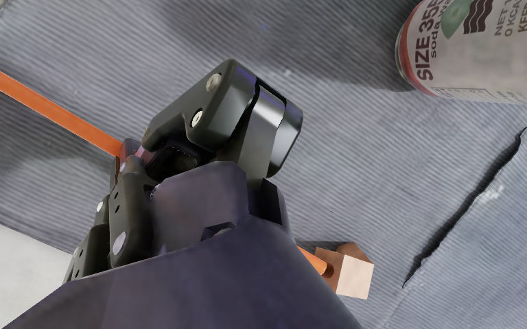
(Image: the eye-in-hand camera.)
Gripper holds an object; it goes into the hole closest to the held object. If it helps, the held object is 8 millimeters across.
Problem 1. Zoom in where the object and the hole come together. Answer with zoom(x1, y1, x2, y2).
zoom(280, 220, 380, 320)
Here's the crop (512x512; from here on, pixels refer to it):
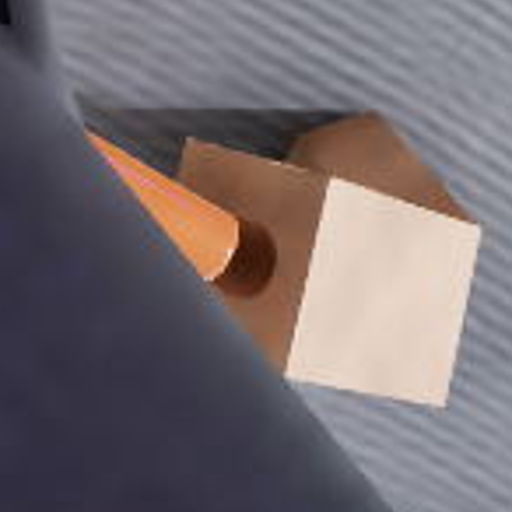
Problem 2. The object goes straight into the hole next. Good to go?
No. Tilt the object's rear end 13.7° toward the bottom of the picture and 27.1° nearer to the camera, pivoting on its leading end. Move the object 1.9 mm further from the camera. Then slide it straight in.
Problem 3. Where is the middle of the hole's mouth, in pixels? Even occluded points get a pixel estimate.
[241, 258]
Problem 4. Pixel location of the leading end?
[217, 247]
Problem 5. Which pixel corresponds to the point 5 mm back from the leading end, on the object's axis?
[182, 227]
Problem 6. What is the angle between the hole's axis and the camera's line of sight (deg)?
32.9°
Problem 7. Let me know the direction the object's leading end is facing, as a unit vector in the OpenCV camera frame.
[0.83, 0.52, 0.19]
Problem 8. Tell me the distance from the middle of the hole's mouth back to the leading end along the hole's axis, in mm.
8.2 mm
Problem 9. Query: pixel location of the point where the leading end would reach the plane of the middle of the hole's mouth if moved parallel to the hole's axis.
[255, 258]
